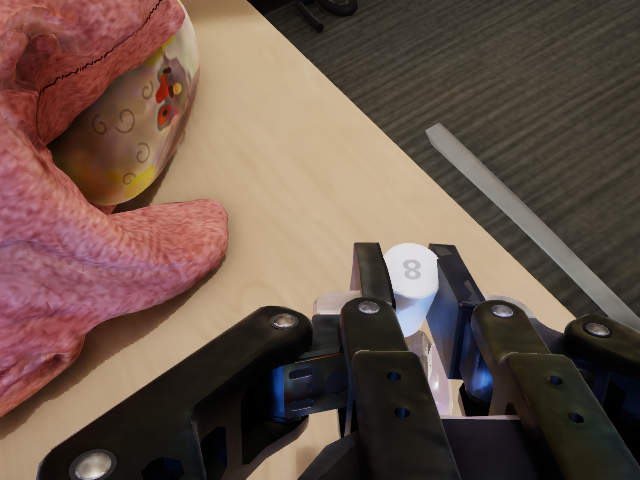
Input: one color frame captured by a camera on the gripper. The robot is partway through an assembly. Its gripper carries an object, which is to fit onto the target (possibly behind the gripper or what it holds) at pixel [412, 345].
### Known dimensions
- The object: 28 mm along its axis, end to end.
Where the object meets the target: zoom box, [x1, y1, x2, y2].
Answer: [290, 230, 510, 450]
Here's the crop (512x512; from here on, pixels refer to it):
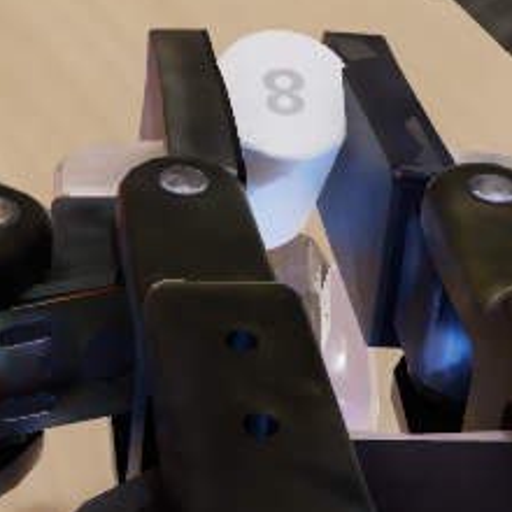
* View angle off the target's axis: 25°
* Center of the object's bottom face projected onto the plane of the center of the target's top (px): [259, 287]
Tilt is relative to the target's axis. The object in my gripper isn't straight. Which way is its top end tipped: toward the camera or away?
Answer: Toward the camera.
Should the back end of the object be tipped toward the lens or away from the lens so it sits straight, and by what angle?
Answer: Away from the lens, 5°
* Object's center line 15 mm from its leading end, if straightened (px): [240, 130]
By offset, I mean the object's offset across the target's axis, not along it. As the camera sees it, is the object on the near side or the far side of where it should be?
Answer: the near side
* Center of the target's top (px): [284, 268]
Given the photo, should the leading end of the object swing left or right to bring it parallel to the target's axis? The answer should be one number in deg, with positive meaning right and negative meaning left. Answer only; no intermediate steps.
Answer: 12
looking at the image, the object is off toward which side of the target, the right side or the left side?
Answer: the left side
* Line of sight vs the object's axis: 25°
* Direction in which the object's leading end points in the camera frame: [-0.04, 0.51, 0.86]
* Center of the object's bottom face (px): [247, 188]
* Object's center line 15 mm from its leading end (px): [265, 139]
